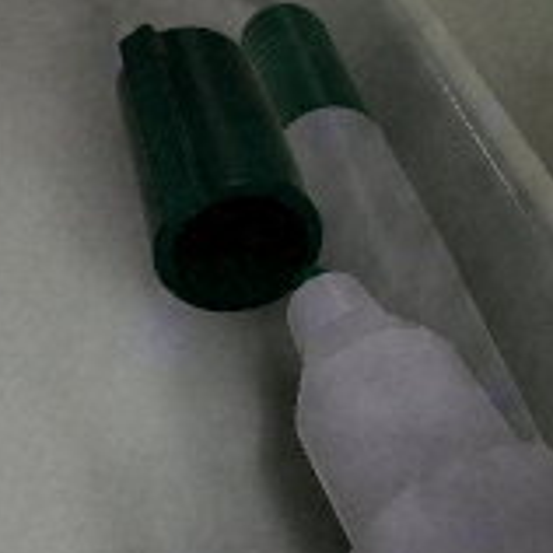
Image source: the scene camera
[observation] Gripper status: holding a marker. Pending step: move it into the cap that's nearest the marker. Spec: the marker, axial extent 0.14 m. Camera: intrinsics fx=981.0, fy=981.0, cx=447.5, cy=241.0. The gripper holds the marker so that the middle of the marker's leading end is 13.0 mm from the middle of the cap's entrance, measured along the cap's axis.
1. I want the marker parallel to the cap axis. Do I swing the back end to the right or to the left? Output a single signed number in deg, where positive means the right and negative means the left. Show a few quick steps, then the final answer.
Leading end at [308, 275]
20 mm back along its center line: [400, 431]
If it were straight, that would be at [375, 446]
The difference has a component of 27.8 px to the right
At about 13.4 px/mm, that's 27.8 / 13.4 = 2.1 mm
Its back end leans asin(2.1 / 20) = 6° that way, so its leading end points to the left
Final answer: -6
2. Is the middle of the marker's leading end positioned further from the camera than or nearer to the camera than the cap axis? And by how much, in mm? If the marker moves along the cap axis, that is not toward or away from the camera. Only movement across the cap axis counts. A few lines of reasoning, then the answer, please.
Leading end at [308, 275], cap at [242, 250]
Gap along the axis ≈ 13.0 mm
Pushed straight in, it lands at [274, 191]
Its miss has a component of 45.2 px nearer to the camera
Scale that way ≈ 7.71 px/mm
Offset = 45.2 / 7.71 = 5.9 mm
Final answer: Nearer, 5.9 mm
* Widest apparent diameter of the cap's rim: 139 px
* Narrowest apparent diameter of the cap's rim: 103 px
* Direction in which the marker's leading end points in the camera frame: [-0.45, -0.56, 0.70]
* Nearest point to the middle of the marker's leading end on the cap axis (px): [271, 338]
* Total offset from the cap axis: 7.7 mm
